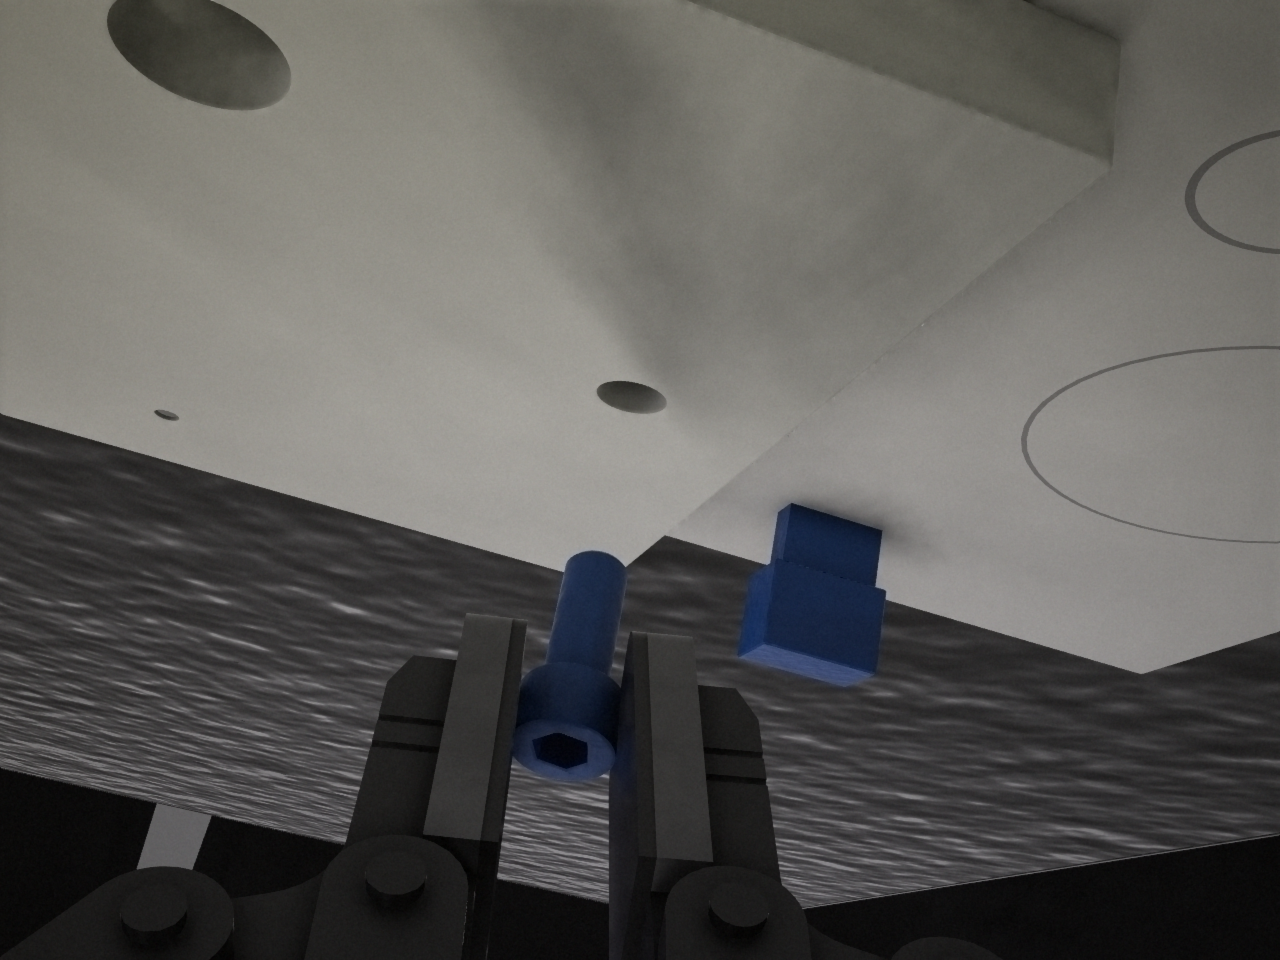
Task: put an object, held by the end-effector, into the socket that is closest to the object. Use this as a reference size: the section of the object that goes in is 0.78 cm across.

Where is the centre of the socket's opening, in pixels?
x=631, y=398
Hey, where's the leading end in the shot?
x=597, y=569
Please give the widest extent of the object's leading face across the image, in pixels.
63
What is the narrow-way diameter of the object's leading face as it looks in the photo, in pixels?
40
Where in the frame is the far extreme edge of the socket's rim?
x=628, y=412
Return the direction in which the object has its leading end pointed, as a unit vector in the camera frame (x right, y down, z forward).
[0.13, -0.72, 0.69]
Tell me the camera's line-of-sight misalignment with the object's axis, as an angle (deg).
50
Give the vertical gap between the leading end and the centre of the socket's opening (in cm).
2.28
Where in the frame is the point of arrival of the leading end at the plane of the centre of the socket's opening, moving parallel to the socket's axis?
x=630, y=404
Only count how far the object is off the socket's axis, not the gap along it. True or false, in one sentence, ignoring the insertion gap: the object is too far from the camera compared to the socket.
True, it is too far from the camera.
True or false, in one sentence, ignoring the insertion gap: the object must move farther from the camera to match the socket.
False, it must not move farther from the camera.
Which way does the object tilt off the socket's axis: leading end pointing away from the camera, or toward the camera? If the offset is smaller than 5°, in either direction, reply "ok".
Away
